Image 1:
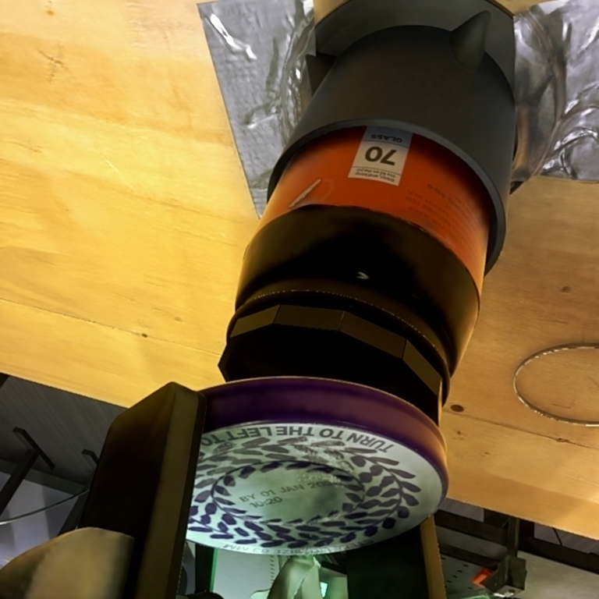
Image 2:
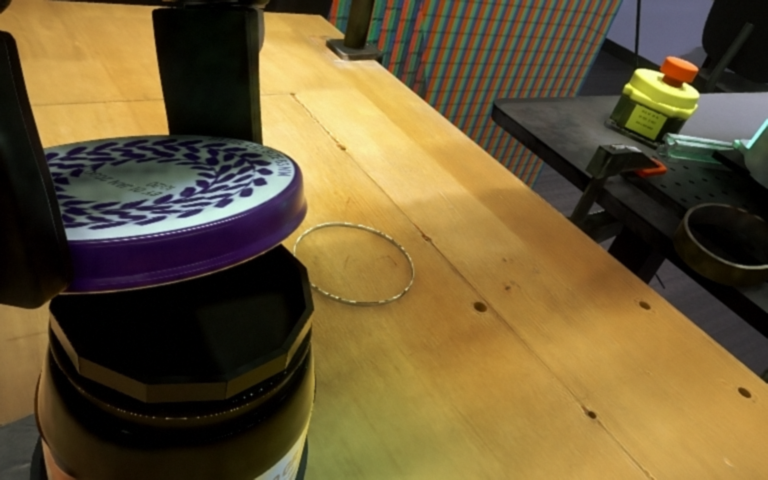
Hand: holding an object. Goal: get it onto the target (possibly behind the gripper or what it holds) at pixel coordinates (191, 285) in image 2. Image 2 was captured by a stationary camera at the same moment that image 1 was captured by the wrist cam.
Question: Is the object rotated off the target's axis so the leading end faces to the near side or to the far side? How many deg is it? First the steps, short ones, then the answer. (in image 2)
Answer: If it were straight, the object would be seen about 54° from end-on
It's seen about 70° from end-on
Its rear end leans 70 - 54 = 16° to the far side, so its leading end points to the near side
=> Near side, 16°
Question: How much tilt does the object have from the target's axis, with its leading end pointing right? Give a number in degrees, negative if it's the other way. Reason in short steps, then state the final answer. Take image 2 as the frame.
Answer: Leading end at (139, 213)
10 mm back along its center line: (132, 165)
If it were straight, that would be at (139, 171)
The difference has a component of 7.6 px left
At about 5.63 px/mm, that's 7.6 / 5.63 = 1.3 mm
Its rear end leans asin(1.3 / 10) = 7° that way, so its leading end points right
=> 7
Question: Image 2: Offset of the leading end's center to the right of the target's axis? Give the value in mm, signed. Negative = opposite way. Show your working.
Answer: Leading end at (139, 213), target at (191, 285)
Gap along the axis ≈ 24.9 mm
Pushed straight on, it lands at (141, 302)
Its miss has a component of 49.8 px left
Scale that way ≈ 4.57 px/mm
Offset = 49.8 / 4.57 = 10.9 mm
=> -10.9
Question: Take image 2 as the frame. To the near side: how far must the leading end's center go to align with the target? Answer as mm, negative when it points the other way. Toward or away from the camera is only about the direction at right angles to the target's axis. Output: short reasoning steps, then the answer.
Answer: Image 2: leading end at (139, 213), target at (191, 285)
Image 1: leading end at (288, 464), target at (324, 397)
Let g be the gap along the axis, d the offset away from image 2's camera, and s the offset to the right in image 2
s ≈ -10.9 mm
In image 2 it looks 14.2 mm out along the axis: 0.73 g + 0.68 d + 0.03 s = 14.2
In image 1 it looks -3.4 mm across the axis (right is positive): 0.98 d - 0.17 s = -3.4
Solving: g = 24.9 mm, d = -5.4 mm
=> -5.4
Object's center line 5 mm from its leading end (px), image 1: (288, 487)
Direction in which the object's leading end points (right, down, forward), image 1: [-0.01, -0.73, 0.68]
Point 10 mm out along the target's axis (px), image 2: (193, 253)
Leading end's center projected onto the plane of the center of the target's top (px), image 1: (318, 370)
